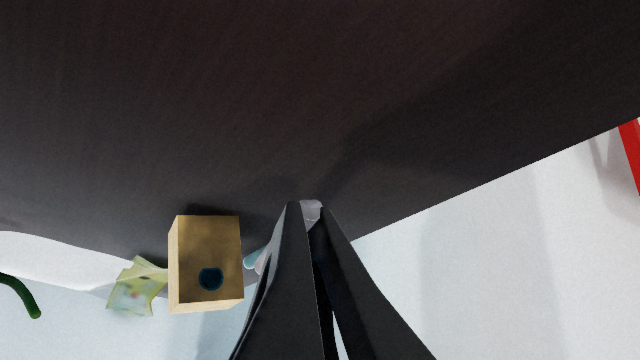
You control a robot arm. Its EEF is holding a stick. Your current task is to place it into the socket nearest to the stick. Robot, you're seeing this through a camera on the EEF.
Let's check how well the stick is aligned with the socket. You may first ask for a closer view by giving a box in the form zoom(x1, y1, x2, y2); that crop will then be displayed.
zoom(170, 190, 320, 340)
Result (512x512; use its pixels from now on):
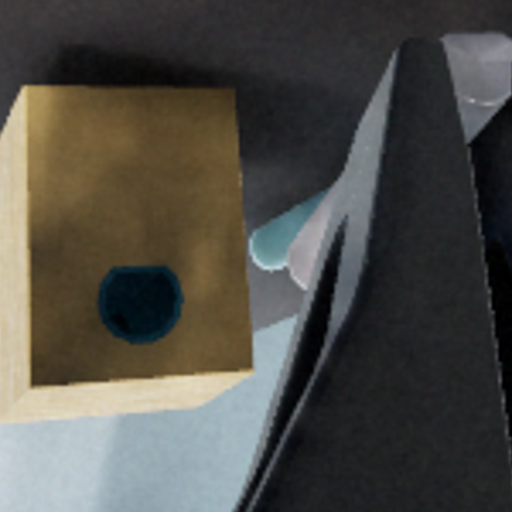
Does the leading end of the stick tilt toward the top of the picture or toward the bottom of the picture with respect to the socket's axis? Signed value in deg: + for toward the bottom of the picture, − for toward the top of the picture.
3
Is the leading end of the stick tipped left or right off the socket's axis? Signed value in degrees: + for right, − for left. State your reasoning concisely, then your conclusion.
Leading end at [320, 259]
50 mm back along its center line: [458, 89]
If it were straight, that would be at [508, 121]
The difference has a component of 49.4 px left
At about 10.92 px/mm, that's 49.4 / 10.92 = 4.5 mm
Its tail end leans asin(4.5 / 50) = 5° that way, so its leading end points right
Answer: 5
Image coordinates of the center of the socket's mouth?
[140, 300]
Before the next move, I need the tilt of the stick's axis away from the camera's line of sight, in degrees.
21
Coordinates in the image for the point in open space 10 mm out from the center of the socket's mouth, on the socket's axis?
[159, 281]
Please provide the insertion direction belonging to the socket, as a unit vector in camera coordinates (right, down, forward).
[-0.43, 0.40, 0.81]
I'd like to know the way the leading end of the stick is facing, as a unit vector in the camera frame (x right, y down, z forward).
[-0.34, 0.46, 0.82]
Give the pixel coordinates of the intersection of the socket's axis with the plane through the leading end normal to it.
[187, 255]
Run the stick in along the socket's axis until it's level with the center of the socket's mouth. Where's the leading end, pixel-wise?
[262, 302]
